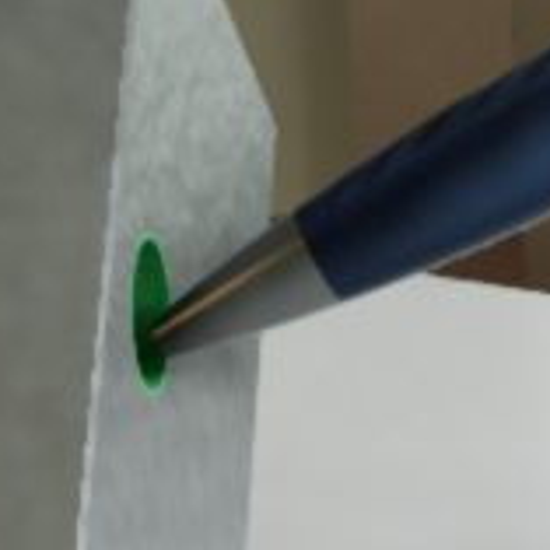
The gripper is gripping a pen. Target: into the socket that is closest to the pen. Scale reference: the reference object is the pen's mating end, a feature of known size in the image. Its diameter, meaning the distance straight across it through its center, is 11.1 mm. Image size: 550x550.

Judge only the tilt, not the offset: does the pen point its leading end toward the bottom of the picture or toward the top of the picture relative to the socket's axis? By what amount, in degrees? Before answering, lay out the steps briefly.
Leading end at (160, 340)
20 mm back along its center line: (383, 221)
If it were straight, that would be at (411, 335)
The difference has a component of 114.8 px toward the top of the picture
At about 12.94 px/mm, that's 114.8 / 12.94 = 8.9 mm
Its back end leans asin(8.9 / 20) = 26° that way, so its leading end points toward the bottom of the picture
So: 26° down

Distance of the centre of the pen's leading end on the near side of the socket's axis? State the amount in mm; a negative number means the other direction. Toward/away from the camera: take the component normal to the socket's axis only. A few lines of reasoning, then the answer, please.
Leading end at (160, 340), socket at (151, 314)
Gap along the axis ≈ 0.9 mm
Pushed straight in, it lands at (148, 341)
Its miss has a component of 2.9 px to the near side
Scale that way ≈ 3.12 px/mm
Offset = 2.9 / 3.12 = 0.9 mm
So: 0.9

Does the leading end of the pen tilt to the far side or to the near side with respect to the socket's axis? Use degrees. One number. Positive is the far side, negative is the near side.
0
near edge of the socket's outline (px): (132, 314)
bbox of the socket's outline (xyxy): [132, 239, 169, 389]
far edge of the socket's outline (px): (169, 314)
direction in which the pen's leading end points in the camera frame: [-0.86, 0.46, 0.23]
